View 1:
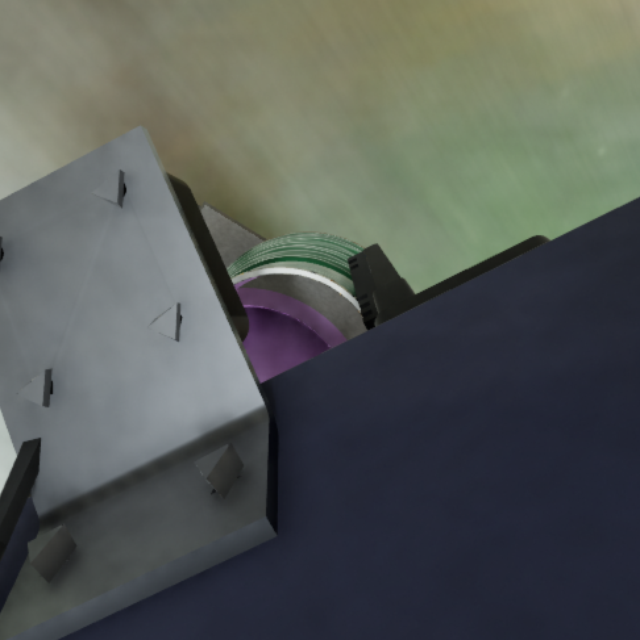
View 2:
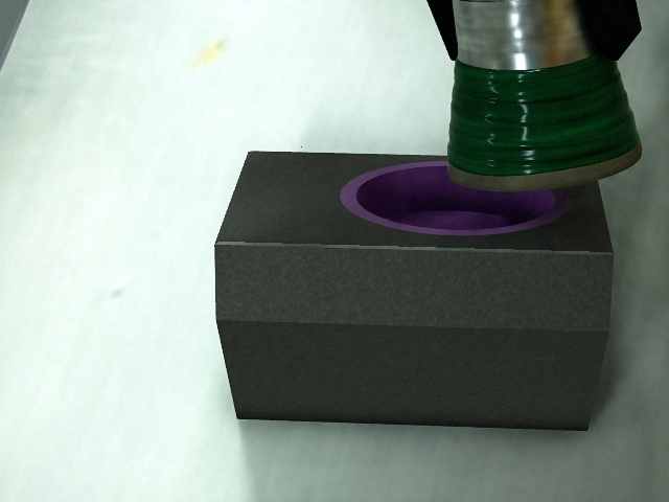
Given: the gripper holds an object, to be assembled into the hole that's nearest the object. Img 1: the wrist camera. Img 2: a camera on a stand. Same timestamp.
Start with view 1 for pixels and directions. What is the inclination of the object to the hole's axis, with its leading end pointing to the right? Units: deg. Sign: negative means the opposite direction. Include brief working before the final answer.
Leading end at (309, 343)
30 mm back along its center line: (295, 359)
If it were straight, that would be at (310, 345)
The difference has a component of 14.3 px to the left
At about 4.49 px/mm, that's 14.3 / 4.49 = 3.2 mm
Its back end leans asin(3.2 / 30) = 6° that way, so its leading end points to the right
So: +6
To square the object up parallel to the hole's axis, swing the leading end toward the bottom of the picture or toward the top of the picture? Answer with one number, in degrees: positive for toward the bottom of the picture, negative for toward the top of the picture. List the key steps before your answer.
Leading end at (309, 343)
30 mm back along its center line: (295, 359)
If it were straight, that would be at (310, 345)
The difference has a component of 14.3 px toward the bottom of the picture
At about 4.6 px/mm, that's 14.3 / 4.6 = 3.1 mm
Its back end leans asin(3.1 / 30) = 6° that way, so its leading end points toward the top of the picture
So: +6
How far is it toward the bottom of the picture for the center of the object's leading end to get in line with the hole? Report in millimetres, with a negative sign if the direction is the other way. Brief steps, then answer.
Leading end at (309, 343), hole at (244, 417)
Gap along the axis ≈ 12.5 mm
Pushed straight in, it lands at (309, 342)
Its miss has a component of 75.6 px toward the top of the picture
Scale that way ≈ 3.79 px/mm
Offset = 75.6 / 3.79 = 19.9 mm
So: +19.9
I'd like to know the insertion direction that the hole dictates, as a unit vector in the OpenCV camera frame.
[0.03, 0.21, 0.98]
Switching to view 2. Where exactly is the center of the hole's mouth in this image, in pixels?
(455, 196)
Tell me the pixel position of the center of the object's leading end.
(544, 163)
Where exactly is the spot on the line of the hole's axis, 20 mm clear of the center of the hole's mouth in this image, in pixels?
(456, 132)
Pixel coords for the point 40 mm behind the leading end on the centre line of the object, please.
(530, 31)
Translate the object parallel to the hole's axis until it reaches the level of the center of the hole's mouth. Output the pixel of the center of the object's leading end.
(542, 203)
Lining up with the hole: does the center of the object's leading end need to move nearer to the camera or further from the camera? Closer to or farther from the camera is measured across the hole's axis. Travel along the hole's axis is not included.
further
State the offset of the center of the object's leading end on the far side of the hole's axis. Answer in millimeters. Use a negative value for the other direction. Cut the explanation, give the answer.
-3.7
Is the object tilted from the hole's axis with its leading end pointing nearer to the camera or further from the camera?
nearer
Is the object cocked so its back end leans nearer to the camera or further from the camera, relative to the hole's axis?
further
